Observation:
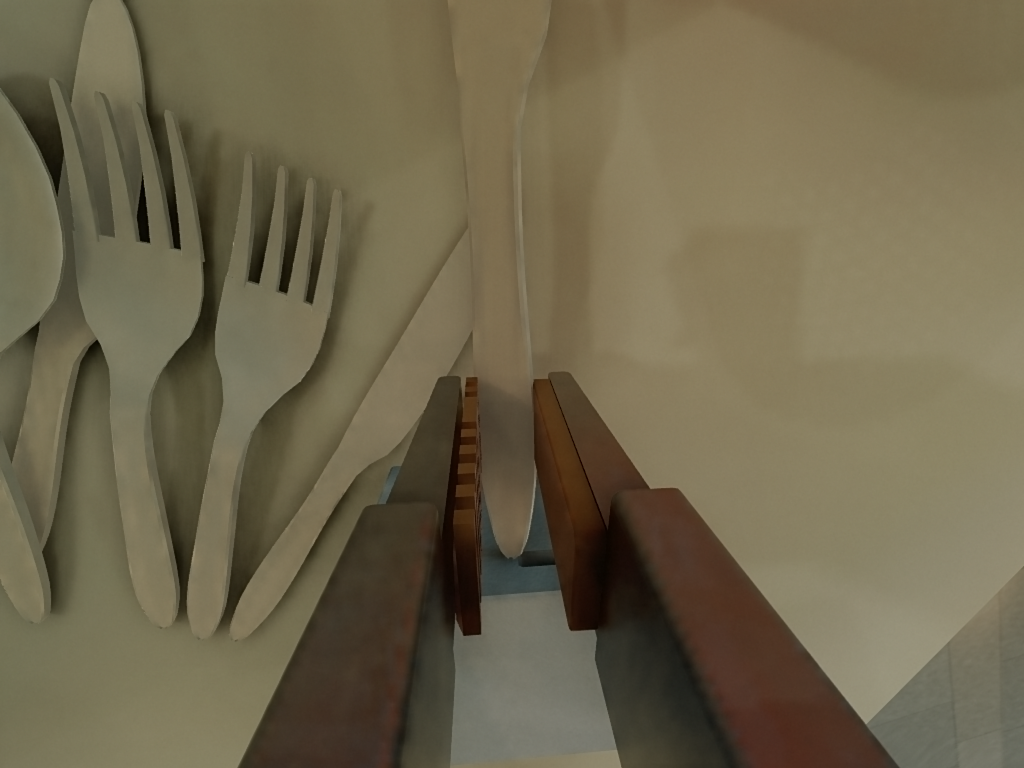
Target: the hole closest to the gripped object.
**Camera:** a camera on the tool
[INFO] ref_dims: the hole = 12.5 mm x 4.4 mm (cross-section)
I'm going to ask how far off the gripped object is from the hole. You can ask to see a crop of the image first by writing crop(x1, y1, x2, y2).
crop(410, 380, 630, 600)
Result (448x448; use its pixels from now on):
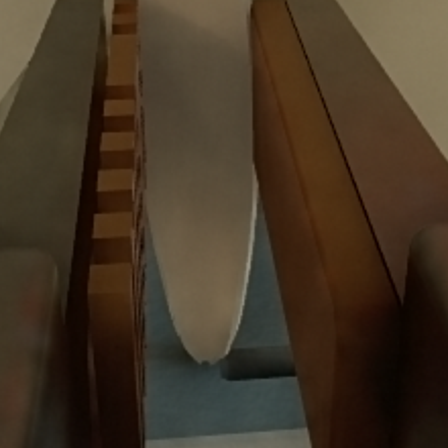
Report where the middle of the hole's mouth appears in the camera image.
[281, 361]
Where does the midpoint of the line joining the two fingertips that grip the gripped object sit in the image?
[194, 67]
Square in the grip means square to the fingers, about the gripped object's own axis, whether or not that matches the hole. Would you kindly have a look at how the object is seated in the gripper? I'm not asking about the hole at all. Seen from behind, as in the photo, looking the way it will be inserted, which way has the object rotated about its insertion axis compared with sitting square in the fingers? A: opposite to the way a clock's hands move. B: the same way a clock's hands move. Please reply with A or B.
B
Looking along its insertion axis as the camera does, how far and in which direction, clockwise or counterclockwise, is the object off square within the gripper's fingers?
It's 19° clockwise off square in the fingers.
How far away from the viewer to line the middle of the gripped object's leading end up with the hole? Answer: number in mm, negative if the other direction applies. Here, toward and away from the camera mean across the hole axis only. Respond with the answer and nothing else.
-0.3
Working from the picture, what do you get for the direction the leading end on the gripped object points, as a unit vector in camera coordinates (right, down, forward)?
[0.04, 0.94, 0.34]
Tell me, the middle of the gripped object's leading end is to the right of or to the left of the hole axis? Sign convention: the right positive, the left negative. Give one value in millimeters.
-7.3
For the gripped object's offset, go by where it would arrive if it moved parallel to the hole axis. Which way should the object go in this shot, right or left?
It should go right.
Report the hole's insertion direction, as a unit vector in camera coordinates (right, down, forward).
[0.03, 0.94, 0.34]
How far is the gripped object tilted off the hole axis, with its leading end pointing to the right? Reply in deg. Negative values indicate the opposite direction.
1
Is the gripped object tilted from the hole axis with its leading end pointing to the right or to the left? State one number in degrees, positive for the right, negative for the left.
1
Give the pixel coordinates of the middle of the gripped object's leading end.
[208, 355]
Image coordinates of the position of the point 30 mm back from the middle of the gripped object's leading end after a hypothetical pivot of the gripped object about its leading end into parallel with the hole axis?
[197, 87]
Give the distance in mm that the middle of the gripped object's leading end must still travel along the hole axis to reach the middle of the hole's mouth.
0.6 mm
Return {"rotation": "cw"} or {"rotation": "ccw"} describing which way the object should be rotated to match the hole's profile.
{"rotation": "ccw"}
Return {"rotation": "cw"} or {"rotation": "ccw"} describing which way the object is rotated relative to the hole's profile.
{"rotation": "cw"}
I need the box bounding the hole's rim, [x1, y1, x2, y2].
[218, 341, 346, 381]
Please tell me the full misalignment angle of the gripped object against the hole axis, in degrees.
1 degree
